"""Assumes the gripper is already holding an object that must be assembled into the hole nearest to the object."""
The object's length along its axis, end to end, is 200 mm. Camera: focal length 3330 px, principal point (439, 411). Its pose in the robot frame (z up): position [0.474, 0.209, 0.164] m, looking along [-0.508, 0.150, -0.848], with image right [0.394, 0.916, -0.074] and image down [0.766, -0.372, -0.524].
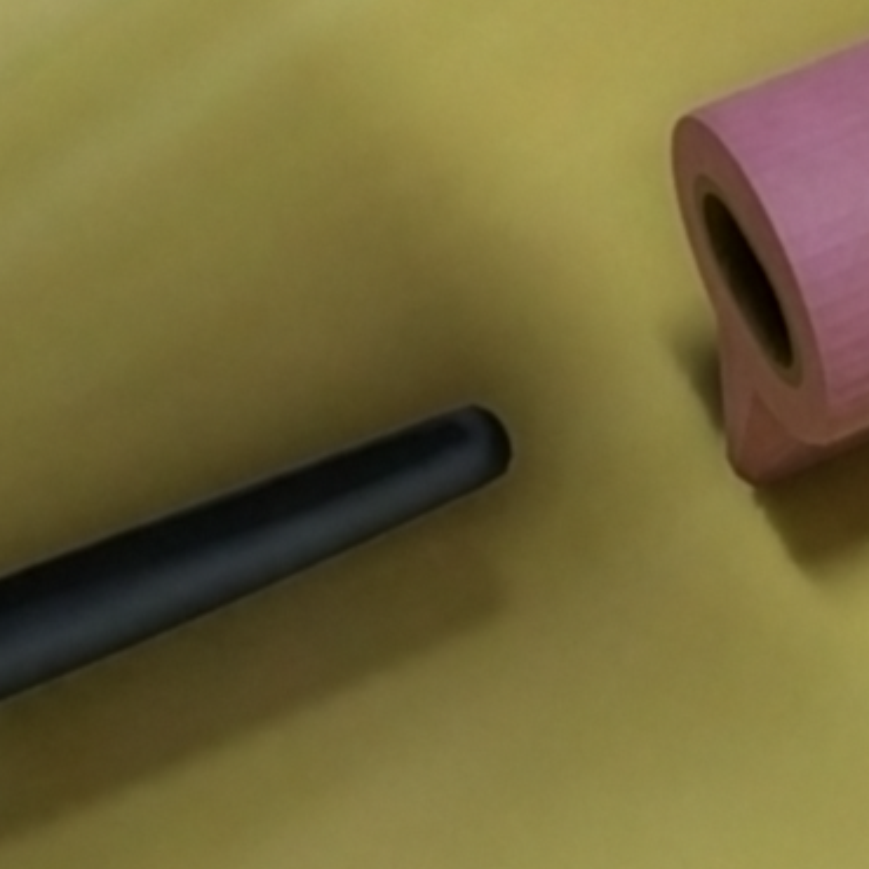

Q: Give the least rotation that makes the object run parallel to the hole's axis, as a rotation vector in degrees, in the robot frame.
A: [1, 0, 1]

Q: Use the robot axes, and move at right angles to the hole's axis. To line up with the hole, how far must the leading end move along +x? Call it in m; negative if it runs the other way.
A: -0.0021

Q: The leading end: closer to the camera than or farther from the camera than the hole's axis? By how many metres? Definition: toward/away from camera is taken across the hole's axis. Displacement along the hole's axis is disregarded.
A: Closer, 0.0001 m

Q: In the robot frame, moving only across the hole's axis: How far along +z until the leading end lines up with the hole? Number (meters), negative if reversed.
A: 0.0011

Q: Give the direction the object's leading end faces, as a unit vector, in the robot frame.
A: [0.01, 1.00, -0.02]

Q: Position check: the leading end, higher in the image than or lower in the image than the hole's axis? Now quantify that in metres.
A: Lower, 0.0024 m

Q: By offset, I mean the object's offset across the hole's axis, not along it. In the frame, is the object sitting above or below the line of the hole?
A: Below

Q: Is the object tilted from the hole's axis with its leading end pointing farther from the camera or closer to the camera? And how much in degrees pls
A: Farther, 0.4°

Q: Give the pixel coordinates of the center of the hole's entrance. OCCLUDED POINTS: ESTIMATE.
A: (747, 280)

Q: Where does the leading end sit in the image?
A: (507, 431)

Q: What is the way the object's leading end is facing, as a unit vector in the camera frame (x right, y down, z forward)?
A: [0.92, -0.36, 0.16]

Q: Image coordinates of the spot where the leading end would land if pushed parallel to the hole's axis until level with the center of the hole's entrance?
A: (766, 324)

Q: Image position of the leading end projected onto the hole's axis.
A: (488, 387)

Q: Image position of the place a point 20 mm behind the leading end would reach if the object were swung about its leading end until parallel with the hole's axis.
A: (130, 587)
